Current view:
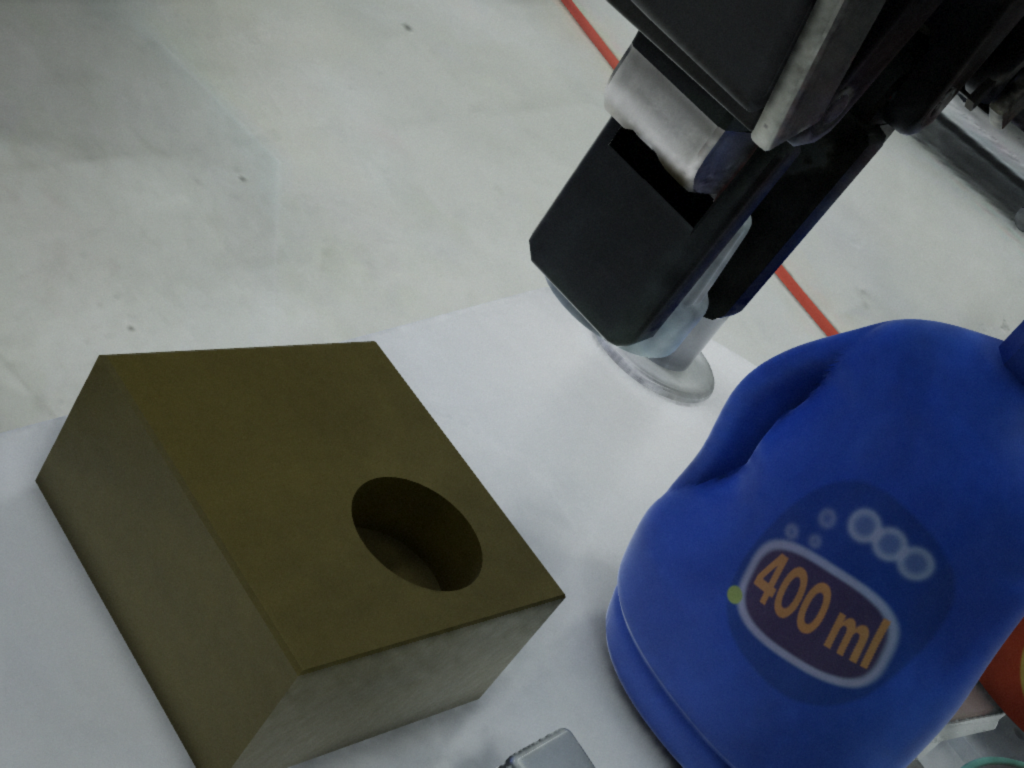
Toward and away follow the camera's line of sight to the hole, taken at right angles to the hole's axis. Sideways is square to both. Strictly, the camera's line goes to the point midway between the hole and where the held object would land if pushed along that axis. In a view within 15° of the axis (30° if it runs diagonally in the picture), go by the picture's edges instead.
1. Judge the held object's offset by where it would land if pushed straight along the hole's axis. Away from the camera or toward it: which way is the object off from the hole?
toward
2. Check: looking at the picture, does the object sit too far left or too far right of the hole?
Too far right
